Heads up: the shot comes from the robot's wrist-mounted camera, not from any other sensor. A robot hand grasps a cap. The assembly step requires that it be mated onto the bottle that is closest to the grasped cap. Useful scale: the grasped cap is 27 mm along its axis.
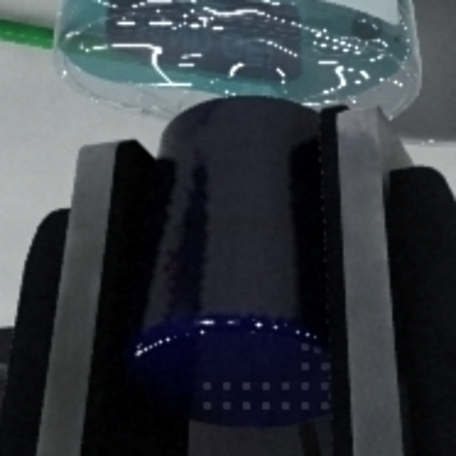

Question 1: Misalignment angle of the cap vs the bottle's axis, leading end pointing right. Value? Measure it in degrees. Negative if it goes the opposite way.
+3.8

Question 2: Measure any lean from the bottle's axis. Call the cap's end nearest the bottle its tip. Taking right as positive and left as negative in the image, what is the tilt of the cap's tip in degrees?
3.8°

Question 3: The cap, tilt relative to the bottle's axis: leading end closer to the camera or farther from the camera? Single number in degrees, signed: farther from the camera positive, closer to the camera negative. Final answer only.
+9.7
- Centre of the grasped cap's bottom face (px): (255, 153)
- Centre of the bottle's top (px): (242, 109)
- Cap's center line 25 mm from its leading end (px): (241, 366)
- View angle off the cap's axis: 56.1 degrees
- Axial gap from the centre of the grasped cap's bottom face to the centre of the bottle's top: 6.0 mm
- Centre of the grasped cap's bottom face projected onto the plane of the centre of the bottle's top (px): (254, 108)
